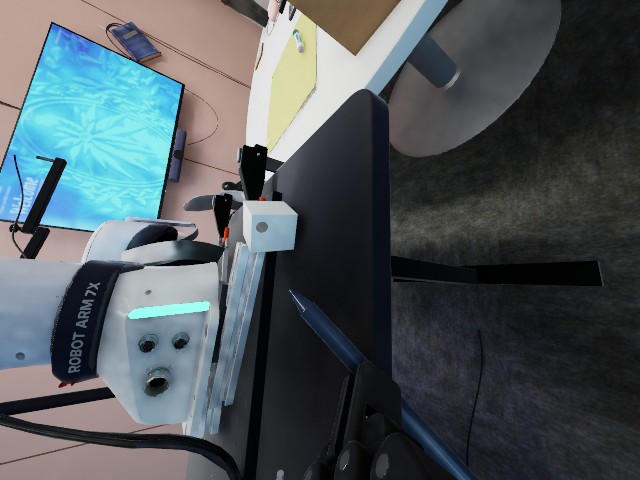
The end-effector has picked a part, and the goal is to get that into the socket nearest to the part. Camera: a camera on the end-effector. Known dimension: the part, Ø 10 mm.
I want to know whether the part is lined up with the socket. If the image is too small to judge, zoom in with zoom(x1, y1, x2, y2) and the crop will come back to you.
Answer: zoom(190, 170, 380, 360)
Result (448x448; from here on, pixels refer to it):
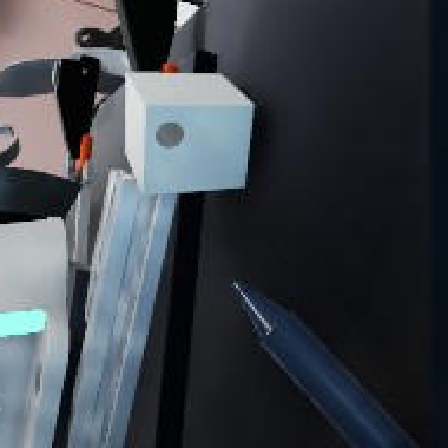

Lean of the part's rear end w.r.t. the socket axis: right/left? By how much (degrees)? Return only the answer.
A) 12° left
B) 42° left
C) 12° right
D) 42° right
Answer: C

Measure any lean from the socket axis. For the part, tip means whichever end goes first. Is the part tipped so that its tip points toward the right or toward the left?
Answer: Its tip points toward the left.

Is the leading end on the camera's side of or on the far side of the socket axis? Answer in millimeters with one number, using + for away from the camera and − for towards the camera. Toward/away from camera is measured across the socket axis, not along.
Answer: -2.1

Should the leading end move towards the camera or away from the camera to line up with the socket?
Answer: Away

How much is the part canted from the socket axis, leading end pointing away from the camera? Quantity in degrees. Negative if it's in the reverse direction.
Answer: -37

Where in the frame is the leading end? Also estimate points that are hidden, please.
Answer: (235, 282)

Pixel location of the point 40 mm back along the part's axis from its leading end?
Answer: (355, 413)

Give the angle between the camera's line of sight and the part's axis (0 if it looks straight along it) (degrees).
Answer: 80°

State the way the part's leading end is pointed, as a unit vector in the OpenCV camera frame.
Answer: [-0.70, -0.67, 0.24]

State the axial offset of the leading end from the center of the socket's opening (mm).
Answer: 93.5 mm
